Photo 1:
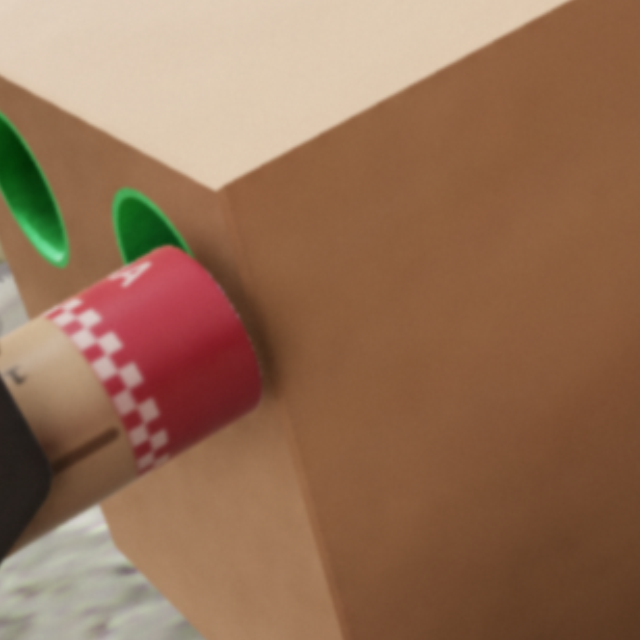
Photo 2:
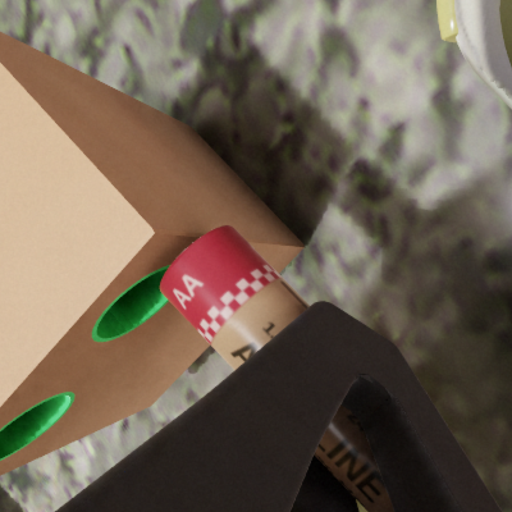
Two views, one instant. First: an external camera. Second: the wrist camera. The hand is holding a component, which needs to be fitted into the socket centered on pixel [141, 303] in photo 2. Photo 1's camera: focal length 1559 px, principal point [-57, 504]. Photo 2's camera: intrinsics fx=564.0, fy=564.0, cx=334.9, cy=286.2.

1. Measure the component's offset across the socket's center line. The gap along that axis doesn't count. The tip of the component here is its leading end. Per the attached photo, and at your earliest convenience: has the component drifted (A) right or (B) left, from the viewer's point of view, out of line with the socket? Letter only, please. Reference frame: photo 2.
A
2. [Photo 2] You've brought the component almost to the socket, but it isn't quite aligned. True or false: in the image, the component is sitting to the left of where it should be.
False
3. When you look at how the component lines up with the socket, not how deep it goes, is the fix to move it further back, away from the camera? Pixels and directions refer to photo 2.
Yes
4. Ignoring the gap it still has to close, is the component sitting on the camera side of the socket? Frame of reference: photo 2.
Yes
